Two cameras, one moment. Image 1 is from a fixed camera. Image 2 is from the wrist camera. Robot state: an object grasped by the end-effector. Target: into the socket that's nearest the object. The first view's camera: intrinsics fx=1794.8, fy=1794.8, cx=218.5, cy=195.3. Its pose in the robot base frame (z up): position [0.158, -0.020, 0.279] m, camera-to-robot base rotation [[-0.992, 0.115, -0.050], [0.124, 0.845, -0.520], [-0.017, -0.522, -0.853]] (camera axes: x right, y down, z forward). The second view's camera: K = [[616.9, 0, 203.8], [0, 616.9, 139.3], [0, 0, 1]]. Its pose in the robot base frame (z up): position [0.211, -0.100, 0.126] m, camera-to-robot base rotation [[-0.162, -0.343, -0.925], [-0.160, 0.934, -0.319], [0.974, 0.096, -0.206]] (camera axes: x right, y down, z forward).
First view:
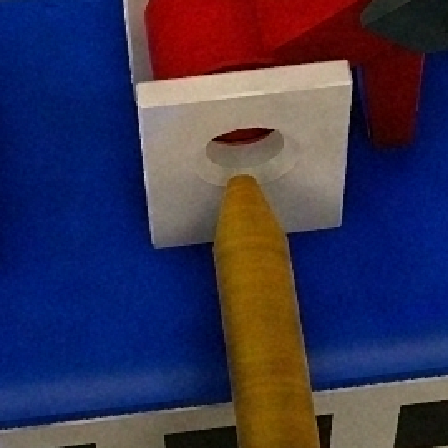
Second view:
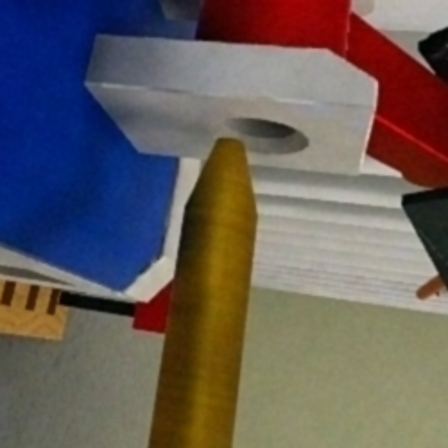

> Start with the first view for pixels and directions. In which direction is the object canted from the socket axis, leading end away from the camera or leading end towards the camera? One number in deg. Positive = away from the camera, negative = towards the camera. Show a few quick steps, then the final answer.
If it were straight, the object would be seen about 60° from end-on
It's seen about 57° from end-on
Its tail end leans 60 - 57 = 3° towards the camera, so its leading end points away from the camera
Answer: 3

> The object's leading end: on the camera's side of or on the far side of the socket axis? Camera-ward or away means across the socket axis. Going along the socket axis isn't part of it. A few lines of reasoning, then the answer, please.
The first view: leading end at [241, 182], socket at [246, 156]
The second view: leading end at [230, 142], socket at [258, 136]
Let g be the gap along the axis, d the offset away from the first view's camera, and s the offset to the right in the first view
s ≈ -1.0 mm
In the first view it looks 2.7 mm out along the axis: 0.86 g + 0.52 d = 2.7
In the second view it looks -3.0 mm across the axis (right is positive): -0.98 d + 0.21 s = -3.0
Solving: g = 1.4 mm, d = 2.8 mm
Answer: far side

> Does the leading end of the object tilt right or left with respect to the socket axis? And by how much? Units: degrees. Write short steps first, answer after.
Leading end at [241, 182]
20 mm back along its center line: [264, 344]
If it were straight, that would be at [266, 348]
The difference has a component of 1.4 px left
At about 9.76 px/mm, that's 1.4 / 9.76 = 0.1 mm
Its tail end leans asin(0.1 / 20) = 0° that way
Answer: 0 degrees
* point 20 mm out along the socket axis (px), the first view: [272, 322]
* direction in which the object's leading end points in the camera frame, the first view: [-0.11, -0.83, 0.54]
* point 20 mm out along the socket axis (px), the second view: [228, 316]
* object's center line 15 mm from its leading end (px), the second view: [212, 277]
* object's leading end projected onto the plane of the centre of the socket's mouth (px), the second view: [232, 130]
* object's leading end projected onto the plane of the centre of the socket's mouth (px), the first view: [239, 171]

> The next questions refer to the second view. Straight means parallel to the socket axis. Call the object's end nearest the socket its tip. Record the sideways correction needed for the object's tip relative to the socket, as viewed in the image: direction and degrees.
Right, 3°

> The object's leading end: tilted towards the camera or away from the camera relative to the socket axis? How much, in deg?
1 degree away

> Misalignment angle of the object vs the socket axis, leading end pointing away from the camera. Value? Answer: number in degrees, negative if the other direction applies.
1
